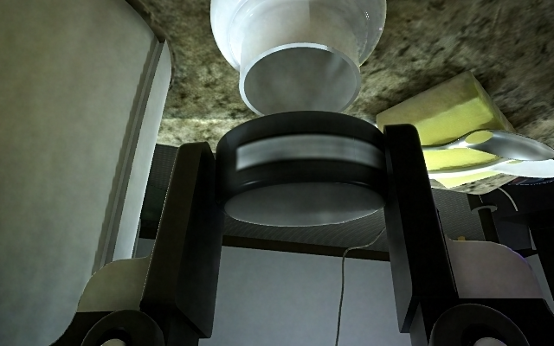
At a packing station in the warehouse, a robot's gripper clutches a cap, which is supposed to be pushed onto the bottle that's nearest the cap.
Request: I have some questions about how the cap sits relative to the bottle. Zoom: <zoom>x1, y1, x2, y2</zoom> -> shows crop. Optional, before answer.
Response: <zoom>140, 0, 450, 310</zoom>
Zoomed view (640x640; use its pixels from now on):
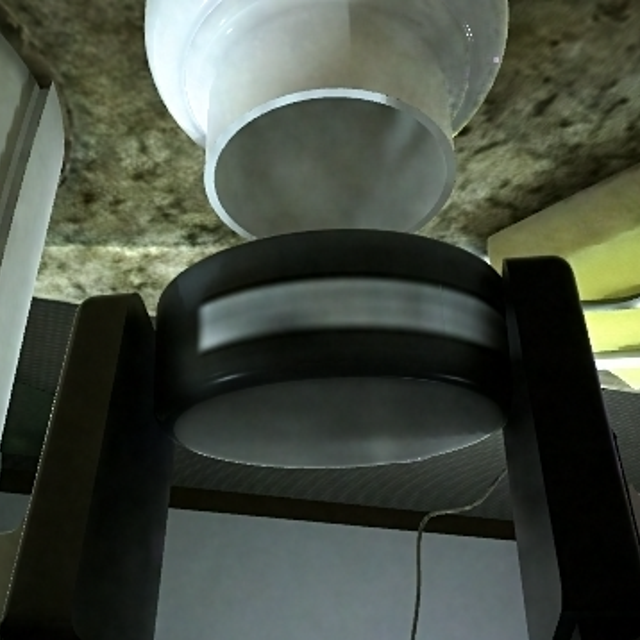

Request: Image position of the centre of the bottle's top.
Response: [329, 184]

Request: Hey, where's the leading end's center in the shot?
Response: [329, 313]

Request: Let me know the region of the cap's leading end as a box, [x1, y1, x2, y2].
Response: [156, 225, 505, 371]

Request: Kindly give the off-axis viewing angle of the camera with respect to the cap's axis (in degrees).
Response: 66

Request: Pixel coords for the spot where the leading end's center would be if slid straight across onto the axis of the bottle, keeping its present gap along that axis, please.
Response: [333, 306]

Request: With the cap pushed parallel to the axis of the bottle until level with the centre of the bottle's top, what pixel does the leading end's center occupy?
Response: [326, 192]

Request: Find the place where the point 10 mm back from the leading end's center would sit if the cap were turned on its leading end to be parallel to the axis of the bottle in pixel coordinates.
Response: [332, 390]

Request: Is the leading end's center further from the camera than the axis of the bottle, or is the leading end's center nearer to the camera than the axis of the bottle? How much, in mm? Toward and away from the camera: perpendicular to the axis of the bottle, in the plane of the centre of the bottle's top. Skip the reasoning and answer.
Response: 1.6 mm further

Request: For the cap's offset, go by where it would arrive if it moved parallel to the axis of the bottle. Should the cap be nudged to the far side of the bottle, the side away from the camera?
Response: No

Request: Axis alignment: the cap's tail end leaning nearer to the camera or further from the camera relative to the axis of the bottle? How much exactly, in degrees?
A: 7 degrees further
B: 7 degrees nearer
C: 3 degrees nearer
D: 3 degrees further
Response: A

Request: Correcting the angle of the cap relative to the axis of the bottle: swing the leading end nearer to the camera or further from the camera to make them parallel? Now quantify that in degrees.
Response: 7 degrees further
